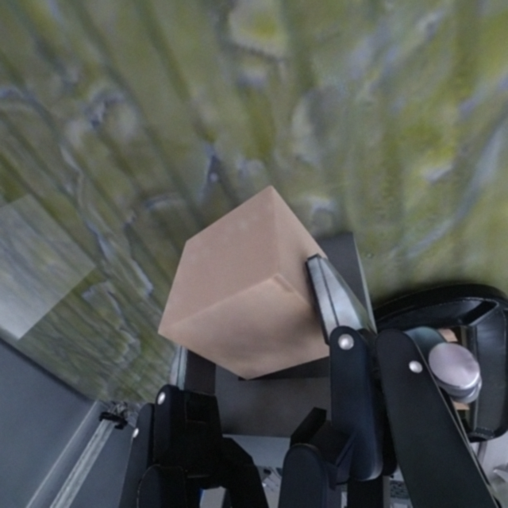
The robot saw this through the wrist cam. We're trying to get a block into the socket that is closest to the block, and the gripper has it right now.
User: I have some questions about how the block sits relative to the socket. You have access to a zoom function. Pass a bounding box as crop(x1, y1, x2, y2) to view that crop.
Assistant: crop(170, 190, 430, 450)
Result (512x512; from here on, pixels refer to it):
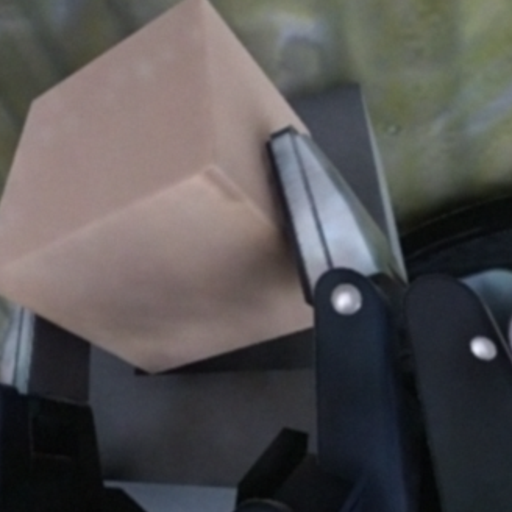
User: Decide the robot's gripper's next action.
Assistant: Swing the block's back end 14° to the right and 4° further from the camera, pivoting on its leading end. Twist it 6° clockwise, as seen from its back end. Shift the block 2 mm to the left and 2 mm further from the camera. Then slide it straight in.
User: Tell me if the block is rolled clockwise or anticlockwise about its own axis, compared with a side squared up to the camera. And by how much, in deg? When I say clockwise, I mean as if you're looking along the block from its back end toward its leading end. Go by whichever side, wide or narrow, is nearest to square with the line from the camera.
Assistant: clockwise, 36°
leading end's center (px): (235, 246)
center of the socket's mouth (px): (242, 275)
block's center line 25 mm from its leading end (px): (186, 203)
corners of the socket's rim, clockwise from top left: (171, 218), (337, 188), (357, 366), (133, 375)
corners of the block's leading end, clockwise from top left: (156, 204), (310, 131), (363, 313), (151, 376)
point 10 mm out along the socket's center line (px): (231, 255)
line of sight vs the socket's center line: 42°
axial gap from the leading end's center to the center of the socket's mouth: 15 mm
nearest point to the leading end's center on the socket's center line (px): (225, 244)
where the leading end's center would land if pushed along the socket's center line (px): (252, 277)
